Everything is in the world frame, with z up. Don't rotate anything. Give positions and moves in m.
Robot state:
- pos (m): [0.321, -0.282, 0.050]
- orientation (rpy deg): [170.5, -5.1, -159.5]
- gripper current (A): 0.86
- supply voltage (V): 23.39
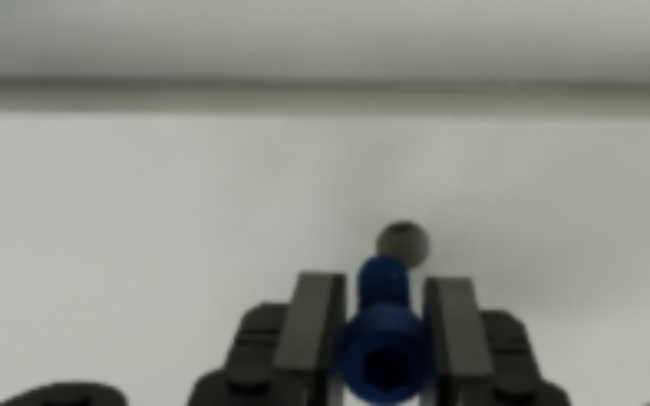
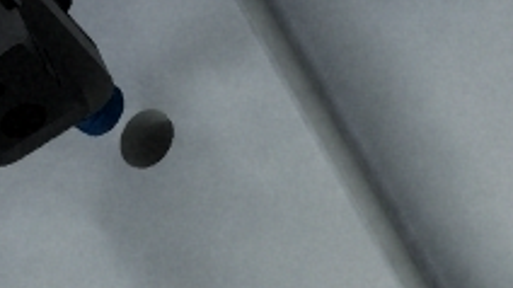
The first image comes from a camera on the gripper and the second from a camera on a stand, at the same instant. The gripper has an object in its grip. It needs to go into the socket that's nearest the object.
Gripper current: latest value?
0.86 A
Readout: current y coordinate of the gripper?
-0.282 m
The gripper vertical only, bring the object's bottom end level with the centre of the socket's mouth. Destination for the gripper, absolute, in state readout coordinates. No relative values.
[0.321, -0.282, 0.043]
